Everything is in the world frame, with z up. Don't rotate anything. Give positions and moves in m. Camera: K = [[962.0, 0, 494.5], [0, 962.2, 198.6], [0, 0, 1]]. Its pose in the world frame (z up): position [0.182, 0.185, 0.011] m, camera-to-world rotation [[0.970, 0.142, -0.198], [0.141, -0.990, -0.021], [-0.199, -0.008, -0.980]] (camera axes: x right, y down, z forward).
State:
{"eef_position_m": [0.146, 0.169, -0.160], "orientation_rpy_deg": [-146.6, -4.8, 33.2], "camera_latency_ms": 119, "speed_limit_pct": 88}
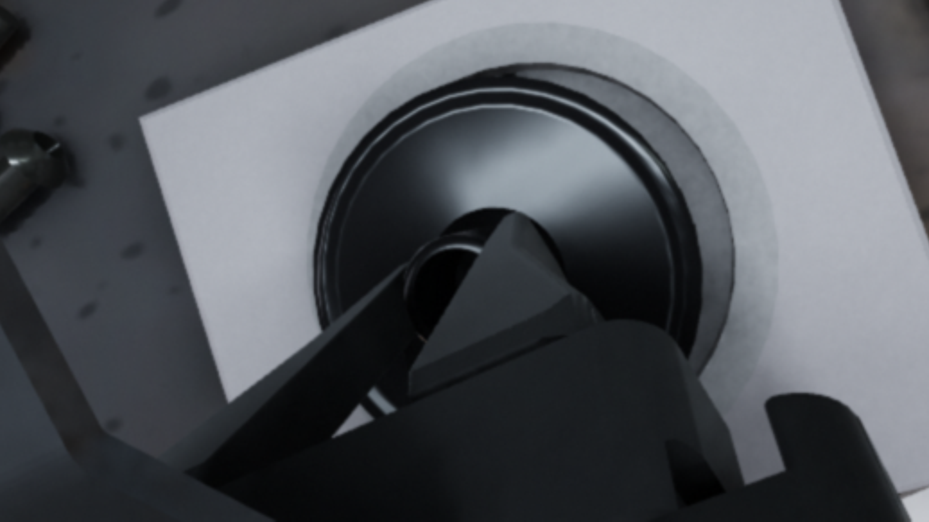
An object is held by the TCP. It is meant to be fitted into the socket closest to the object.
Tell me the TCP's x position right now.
0.146
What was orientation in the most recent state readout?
[-146.6, -4.8, 33.2]
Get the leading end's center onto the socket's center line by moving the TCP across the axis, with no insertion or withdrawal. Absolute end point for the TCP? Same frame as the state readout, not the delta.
[0.151, 0.173, -0.160]
